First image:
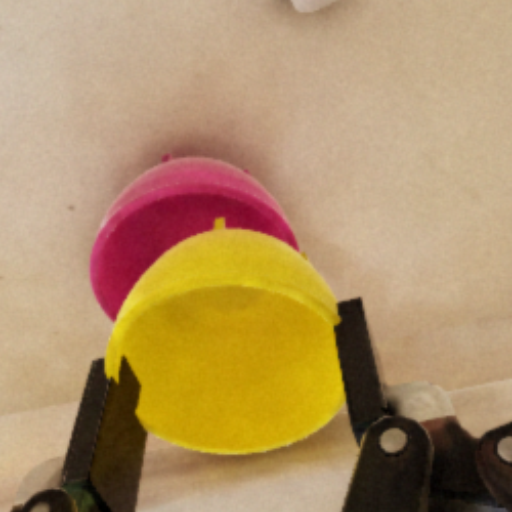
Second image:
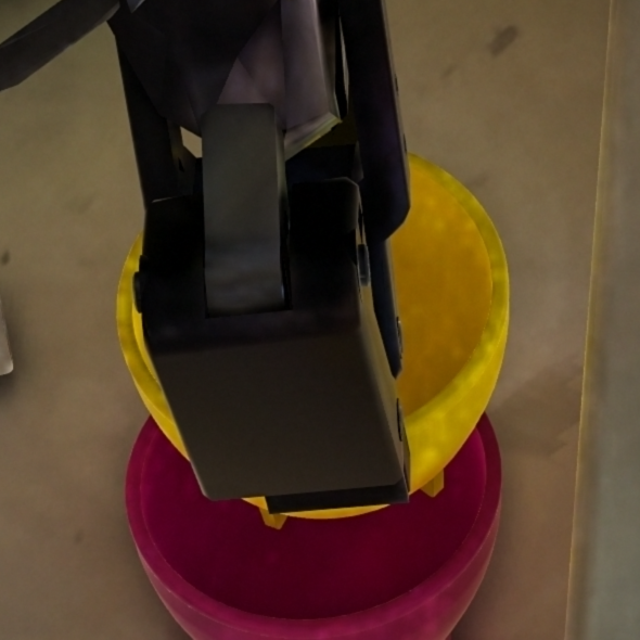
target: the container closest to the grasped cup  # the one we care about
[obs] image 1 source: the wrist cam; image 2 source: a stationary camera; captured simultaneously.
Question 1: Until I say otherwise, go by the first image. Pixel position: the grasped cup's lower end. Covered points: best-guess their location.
(232, 283)
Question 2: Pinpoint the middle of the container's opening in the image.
(196, 276)
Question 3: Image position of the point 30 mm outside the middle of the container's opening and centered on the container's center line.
(199, 354)
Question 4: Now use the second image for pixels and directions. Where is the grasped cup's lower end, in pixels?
(335, 417)
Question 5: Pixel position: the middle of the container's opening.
(312, 474)
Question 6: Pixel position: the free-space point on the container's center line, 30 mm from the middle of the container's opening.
(294, 354)
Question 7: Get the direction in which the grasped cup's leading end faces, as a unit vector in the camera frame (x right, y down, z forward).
[0.12, 0.57, 0.81]
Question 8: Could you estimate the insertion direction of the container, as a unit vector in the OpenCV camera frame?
[0.10, 0.63, 0.77]
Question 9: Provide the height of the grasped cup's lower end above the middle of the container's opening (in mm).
2.4 mm
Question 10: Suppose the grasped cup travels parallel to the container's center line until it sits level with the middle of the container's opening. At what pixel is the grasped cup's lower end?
(336, 426)
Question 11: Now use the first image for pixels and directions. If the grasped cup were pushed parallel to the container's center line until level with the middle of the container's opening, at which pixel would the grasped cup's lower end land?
(232, 277)
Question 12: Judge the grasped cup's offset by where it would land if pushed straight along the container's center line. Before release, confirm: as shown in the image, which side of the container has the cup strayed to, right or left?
Right
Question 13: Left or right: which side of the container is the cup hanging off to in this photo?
right
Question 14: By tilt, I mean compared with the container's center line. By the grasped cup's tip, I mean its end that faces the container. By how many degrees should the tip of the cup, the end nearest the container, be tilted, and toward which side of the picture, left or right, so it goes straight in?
5° to the left
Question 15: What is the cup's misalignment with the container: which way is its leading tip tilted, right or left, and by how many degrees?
Right, 5 degrees
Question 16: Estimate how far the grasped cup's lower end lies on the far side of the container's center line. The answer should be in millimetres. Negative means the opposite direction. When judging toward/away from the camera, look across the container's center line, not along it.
+1.3
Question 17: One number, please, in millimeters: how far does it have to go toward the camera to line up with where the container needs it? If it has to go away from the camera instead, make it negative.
+1.3 mm
